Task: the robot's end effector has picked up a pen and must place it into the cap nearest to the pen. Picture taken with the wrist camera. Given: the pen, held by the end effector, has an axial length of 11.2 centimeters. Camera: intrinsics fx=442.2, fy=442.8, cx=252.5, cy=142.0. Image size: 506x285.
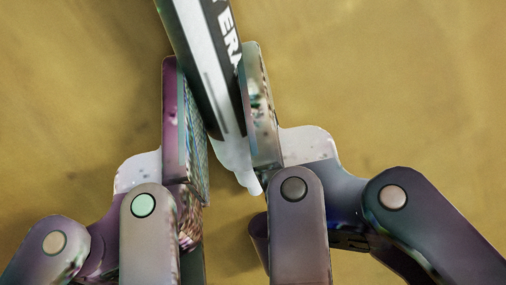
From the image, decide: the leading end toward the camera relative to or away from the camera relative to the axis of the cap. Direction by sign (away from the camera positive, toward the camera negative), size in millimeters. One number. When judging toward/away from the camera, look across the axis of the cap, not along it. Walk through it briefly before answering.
Leading end at (255, 190), cap at (266, 225)
Gap along the axis ≈ 15.1 mm
Pushed straight in, it lands at (265, 218)
Its miss has a component of 7.2 px away from the camera
Scale that way ≈ 1.98 px/mm
Offset = 7.2 / 1.98 = 3.6 mm
Final answer: +3.6

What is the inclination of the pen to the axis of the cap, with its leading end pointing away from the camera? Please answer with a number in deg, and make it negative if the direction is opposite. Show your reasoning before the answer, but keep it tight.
If it were straight, the pen would be seen about 47° from end-on
It's seen about 38° from end-on
Its rear end leans 47 - 38 = 9° toward the camera, so its leading end points away from the camera
Final answer: +9

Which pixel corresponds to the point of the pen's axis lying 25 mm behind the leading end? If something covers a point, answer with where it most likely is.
(240, 143)

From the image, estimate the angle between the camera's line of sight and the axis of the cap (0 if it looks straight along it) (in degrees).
42

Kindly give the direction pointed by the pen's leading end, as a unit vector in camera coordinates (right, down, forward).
[0.20, 0.67, 0.72]
